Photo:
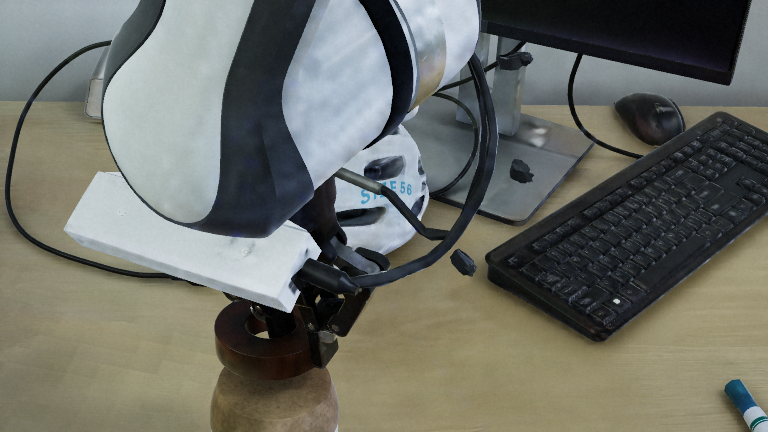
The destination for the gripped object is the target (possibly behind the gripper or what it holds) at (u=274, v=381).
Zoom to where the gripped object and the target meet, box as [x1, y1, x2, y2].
[160, 242, 350, 432]
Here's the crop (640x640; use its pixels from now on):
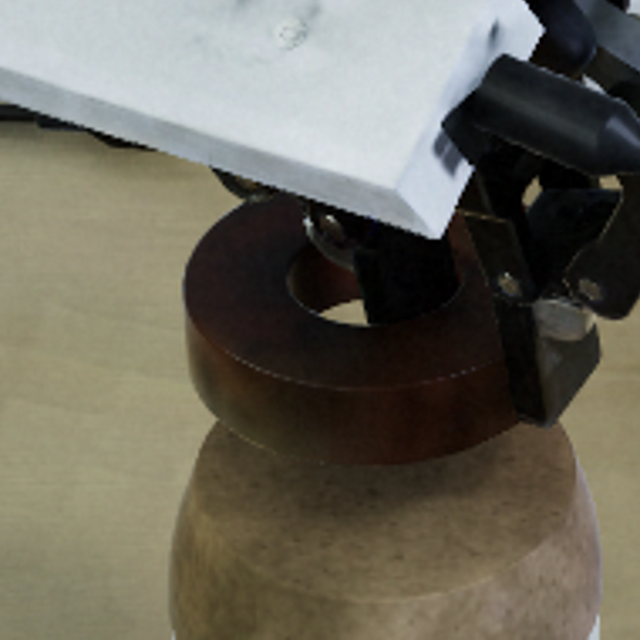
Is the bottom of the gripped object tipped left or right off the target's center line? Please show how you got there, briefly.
Bottom at [379, 350]
10 mm back along its center line: [377, 309]
If it were straight, that would be at [379, 311]
The difference has a component of 1.4 px left
At about 5.1 px/mm, that's 1.4 / 5.1 = 0.3 mm
Its rear end leans asin(0.3 / 10) = 2° that way, so its bottom points right
So: right
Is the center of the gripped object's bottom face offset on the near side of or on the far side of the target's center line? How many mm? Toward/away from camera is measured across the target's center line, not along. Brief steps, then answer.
Bottom at [379, 350], target at [386, 470]
Gap along the axis ≈ 19.6 mm
Pushed straight on, it lands at [379, 426]
Its miss has a component of 44.1 px to the far side
Scale that way ≈ 3.33 px/mm
Offset = 44.1 / 3.33 = 13.2 mm
So: 13.2 mm to the far side
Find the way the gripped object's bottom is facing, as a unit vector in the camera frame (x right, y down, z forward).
[-0.02, 0.87, 0.49]
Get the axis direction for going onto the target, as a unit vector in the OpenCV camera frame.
[-0.05, 0.84, 0.54]
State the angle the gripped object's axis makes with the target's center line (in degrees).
4
